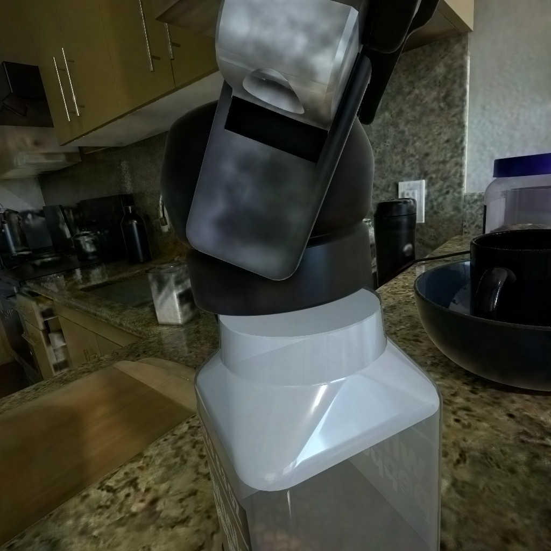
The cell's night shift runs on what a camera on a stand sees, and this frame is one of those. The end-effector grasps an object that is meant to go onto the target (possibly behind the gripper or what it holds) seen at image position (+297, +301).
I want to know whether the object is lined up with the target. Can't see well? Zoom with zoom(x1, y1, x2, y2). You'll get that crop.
zoom(90, 150, 430, 490)
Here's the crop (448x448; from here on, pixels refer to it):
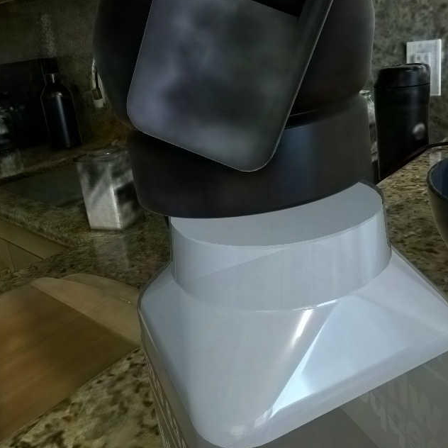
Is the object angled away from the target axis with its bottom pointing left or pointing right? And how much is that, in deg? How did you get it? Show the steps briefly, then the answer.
Bottom at (253,177)
10 mm back along its center line: (246,130)
If it were straight, that would be at (248,130)
The difference has a component of 2.2 px left
At about 4.95 px/mm, that's 2.2 / 4.95 = 0.4 mm
Its upper end leans asin(0.4 / 10) = 2° that way, so its bottom points right
So: right, 2 deg
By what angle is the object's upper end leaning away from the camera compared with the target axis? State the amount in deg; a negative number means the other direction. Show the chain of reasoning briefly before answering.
Bottom at (253,177)
10 mm back along its center line: (246,130)
If it were straight, that would be at (248,130)
The difference has a component of 0.2 px away from the camera
At about 0.9 px/mm, that's 0.2 / 0.9 = 0.2 mm
Its upper end leans asin(0.2 / 10) = 1° that way, so its bottom points towards the camera
So: +1
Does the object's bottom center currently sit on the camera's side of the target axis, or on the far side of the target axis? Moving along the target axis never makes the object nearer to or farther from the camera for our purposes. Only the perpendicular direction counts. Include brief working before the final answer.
Bottom at (253,177), target at (273,199)
Gap along the axis ≈ 3.6 mm
Pushed straight on, it lands at (255,193)
Its miss has a component of 7.1 px away from the camera
Scale that way ≈ 1.61 px/mm
Offset = 7.1 / 1.61 = 4.4 mm
So: far side
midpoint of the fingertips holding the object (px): (234,128)
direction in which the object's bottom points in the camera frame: [0.15, 0.96, 0.23]
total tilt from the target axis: 3 deg
